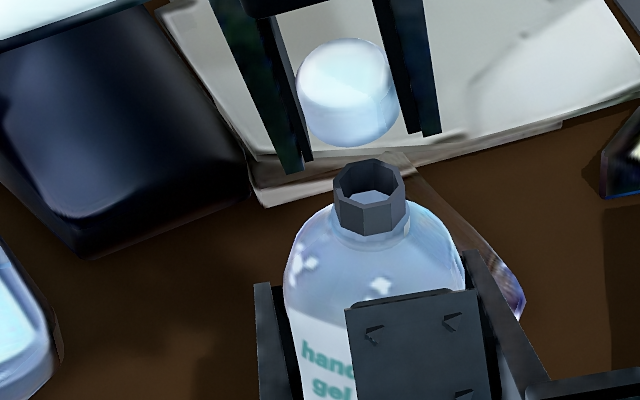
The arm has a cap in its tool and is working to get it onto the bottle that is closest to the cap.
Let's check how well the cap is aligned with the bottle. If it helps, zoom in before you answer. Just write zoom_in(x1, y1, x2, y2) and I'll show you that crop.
zoom_in(220, 20, 460, 260)
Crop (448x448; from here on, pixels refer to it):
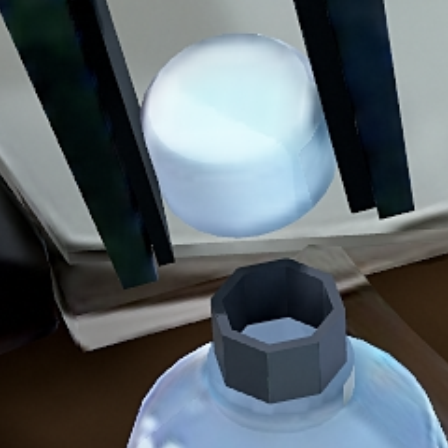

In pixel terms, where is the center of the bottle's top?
(277, 303)

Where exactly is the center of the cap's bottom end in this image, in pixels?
(247, 162)

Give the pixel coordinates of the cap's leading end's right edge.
(337, 149)

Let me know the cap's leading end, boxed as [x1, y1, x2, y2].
[158, 90, 337, 237]

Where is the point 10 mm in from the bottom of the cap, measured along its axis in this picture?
(232, 112)

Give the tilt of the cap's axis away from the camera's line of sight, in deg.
38°

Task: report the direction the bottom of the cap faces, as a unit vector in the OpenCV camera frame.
[0.19, 0.54, 0.82]

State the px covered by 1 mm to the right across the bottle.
7.9

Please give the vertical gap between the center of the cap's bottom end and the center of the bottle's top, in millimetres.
26.5 mm

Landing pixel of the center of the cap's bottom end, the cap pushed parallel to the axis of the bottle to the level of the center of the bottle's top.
(257, 321)

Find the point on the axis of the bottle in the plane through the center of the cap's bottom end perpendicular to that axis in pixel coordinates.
(267, 145)

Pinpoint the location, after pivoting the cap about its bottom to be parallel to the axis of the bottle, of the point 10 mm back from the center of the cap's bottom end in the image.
(243, 98)

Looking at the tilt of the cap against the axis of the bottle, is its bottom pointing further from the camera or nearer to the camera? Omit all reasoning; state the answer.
Further

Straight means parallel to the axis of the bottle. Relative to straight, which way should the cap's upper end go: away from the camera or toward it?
Its upper end should go away from the camera.

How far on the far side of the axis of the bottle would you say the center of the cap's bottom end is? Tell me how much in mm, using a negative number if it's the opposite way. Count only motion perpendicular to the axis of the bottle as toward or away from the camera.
-2.9

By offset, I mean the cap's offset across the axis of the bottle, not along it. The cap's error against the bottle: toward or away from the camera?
Toward

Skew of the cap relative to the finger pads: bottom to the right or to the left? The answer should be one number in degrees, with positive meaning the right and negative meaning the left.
0

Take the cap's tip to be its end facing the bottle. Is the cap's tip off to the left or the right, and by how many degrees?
The right, 7°
